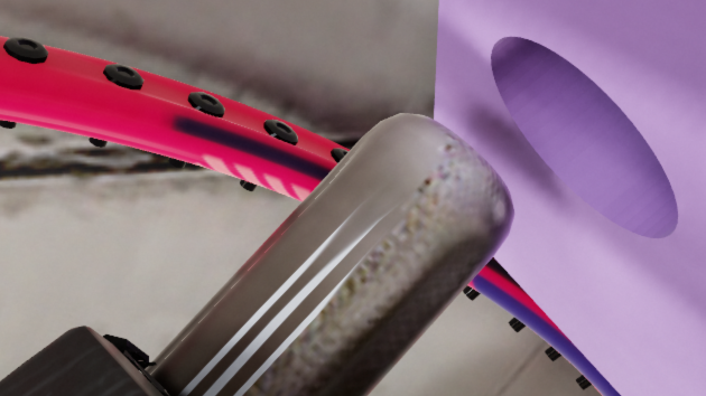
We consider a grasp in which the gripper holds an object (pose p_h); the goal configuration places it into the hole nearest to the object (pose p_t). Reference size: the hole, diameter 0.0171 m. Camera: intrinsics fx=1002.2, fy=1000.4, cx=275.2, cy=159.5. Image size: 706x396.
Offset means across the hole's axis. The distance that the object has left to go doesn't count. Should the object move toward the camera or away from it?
toward

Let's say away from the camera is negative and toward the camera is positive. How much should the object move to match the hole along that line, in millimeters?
+10 mm

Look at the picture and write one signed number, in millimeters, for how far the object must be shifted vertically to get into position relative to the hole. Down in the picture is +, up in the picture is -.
+4 mm

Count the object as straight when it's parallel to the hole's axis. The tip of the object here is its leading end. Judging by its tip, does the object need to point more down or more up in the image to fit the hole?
down

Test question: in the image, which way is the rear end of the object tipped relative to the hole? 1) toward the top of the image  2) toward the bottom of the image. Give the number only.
2
